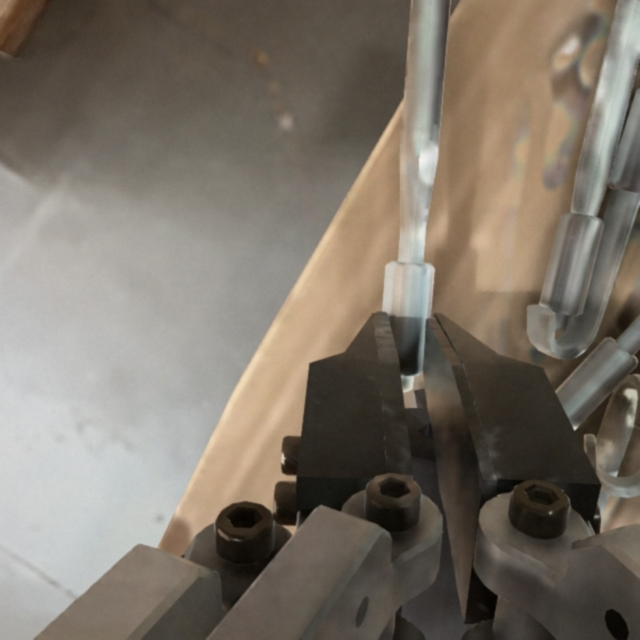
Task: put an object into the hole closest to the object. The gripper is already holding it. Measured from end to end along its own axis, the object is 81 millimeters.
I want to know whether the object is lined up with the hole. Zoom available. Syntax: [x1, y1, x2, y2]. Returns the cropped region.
[220, 200, 530, 510]
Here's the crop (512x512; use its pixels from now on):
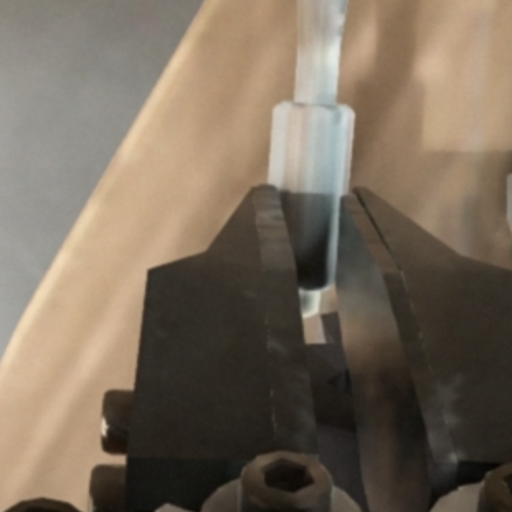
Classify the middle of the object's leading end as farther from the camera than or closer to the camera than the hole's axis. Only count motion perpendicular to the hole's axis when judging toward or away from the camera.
farther
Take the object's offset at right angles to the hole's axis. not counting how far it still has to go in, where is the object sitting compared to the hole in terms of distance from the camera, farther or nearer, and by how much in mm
farther, 3.7 mm
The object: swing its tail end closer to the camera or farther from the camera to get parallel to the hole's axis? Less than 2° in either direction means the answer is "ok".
ok
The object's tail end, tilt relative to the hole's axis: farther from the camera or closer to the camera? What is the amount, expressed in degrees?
1.1° farther
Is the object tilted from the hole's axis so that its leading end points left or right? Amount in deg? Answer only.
1.1° right
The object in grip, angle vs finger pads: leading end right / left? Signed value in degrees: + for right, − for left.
-1.7
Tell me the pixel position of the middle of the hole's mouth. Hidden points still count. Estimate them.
(379, 386)
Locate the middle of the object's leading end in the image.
(298, 314)
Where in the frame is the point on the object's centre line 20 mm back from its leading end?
(312, 135)
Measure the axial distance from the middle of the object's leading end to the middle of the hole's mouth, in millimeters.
5.8
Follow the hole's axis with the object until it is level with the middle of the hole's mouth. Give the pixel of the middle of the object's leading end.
(293, 364)
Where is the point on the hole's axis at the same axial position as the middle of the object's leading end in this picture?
(385, 334)
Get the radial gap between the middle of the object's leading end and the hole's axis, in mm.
10.3
